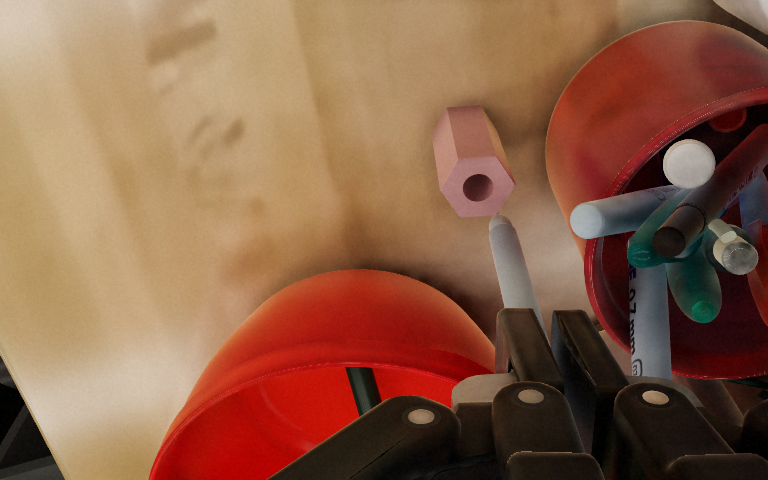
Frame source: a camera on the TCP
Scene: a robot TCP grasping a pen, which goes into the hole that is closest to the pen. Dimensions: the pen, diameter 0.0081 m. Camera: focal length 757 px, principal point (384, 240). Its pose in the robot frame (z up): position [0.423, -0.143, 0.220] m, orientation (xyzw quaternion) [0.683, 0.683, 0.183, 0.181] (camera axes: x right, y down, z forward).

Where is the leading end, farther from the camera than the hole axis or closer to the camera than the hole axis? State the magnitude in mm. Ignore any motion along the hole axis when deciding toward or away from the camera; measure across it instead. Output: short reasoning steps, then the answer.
Leading end at (497, 212), hole at (478, 187)
Gap along the axis ≈ 3.7 mm
Pushed straight in, it lands at (495, 207)
Its miss has a component of 23.2 px farther from the camera
Scale that way ≈ 2.9 px/mm
Offset = 23.2 / 2.9 = 8.0 mm
So: 8.0 mm farther

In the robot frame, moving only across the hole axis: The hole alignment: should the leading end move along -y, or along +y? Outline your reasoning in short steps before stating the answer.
Move right ≈ -3.6 mm, along [-0.29, 0.96, 0.00]
Move farther from the camera ≈ -8.0 mm, along [0.96, 0.29, 0.00]
y: -3.6 × 0.96 + -8.0 × 0.29 = -5.8 mm
So: -y

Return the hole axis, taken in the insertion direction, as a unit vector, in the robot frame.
[0.00, 0.00, -1.00]

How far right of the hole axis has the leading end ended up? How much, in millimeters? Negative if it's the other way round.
3.6

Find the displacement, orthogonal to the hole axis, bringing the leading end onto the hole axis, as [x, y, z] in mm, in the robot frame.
[-6.6, -5.8, 0.0]

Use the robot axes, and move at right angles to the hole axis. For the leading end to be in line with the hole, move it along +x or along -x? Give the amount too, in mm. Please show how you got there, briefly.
Move right ≈ -3.6 mm, along [-0.29, 0.96, 0.00]
Move farther from the camera ≈ -8.0 mm, along [0.96, 0.29, 0.00]
x: -3.6 × -0.29 + -8.0 × 0.96 = -6.6 mm
So: 6.6 mm -x

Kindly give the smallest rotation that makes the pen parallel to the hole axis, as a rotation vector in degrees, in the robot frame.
[-1, 0, 0]

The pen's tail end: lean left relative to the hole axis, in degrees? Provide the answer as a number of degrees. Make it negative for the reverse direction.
1

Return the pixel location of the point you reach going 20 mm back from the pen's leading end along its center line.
(505, 246)

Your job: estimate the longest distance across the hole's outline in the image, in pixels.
31

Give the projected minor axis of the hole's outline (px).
27

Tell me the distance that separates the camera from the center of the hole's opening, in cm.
23.2 cm

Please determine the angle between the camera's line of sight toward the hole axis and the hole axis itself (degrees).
27

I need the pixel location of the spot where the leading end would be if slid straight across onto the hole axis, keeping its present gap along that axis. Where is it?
(479, 193)
